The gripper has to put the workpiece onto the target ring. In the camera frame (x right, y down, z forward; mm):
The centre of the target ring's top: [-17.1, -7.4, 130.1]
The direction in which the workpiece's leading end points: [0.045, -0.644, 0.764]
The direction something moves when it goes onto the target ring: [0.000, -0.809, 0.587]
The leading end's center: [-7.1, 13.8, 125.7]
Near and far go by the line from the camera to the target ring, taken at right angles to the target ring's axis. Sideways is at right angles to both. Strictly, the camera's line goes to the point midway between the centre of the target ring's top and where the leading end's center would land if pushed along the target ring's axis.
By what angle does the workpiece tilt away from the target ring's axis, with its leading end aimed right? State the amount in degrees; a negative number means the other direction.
4

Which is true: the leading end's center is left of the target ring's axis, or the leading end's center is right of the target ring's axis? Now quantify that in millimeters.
right, 11 mm

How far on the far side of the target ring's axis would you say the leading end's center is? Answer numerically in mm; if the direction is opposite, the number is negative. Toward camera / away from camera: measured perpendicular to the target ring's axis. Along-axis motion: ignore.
8

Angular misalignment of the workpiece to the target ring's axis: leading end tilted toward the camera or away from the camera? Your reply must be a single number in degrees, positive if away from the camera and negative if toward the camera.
14
